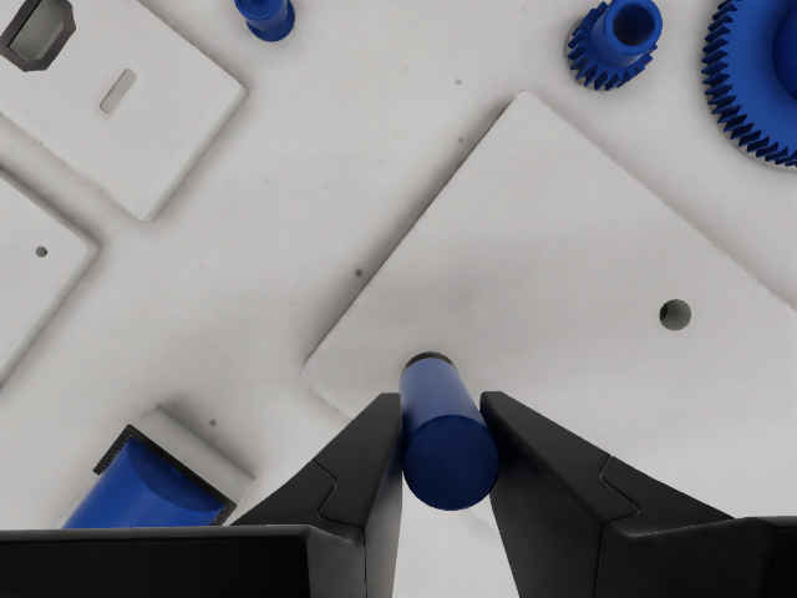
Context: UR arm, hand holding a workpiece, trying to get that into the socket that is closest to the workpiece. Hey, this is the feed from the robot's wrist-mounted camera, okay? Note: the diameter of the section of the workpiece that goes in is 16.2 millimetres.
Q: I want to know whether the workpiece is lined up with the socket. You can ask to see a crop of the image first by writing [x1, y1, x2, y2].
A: [300, 260, 520, 480]
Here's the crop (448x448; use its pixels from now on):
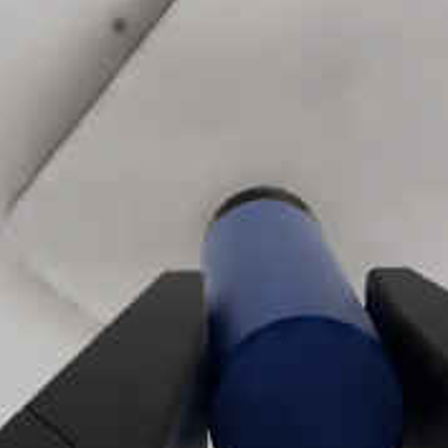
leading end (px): (264, 263)
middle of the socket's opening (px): (264, 245)
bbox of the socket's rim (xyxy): [206, 187, 322, 302]
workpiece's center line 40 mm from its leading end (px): (296, 371)
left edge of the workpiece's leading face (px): (199, 263)
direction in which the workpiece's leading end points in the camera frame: [-0.01, -0.08, 1.00]
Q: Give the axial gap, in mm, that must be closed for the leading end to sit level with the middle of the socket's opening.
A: Can't tell exactly when looking along the axis: probably 8 to 25 mm. A side view would help.
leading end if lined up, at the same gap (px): (272, 286)
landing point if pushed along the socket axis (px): (257, 225)
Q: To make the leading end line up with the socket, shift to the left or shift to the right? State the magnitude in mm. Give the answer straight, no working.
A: right, 1.0 mm
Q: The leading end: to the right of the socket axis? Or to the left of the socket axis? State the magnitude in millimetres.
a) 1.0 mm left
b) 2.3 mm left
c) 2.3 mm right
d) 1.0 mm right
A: a
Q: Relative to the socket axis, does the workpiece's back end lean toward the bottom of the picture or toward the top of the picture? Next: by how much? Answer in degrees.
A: up, 1 degree
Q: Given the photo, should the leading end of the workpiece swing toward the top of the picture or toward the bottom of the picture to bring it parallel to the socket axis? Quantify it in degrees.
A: up, 1 degree
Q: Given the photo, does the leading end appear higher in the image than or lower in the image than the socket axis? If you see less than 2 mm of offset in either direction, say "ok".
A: higher
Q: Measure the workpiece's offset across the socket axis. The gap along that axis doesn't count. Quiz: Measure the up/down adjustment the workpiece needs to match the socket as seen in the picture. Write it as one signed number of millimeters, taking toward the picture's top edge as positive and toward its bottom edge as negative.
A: -2.9 mm
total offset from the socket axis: 3.1 mm
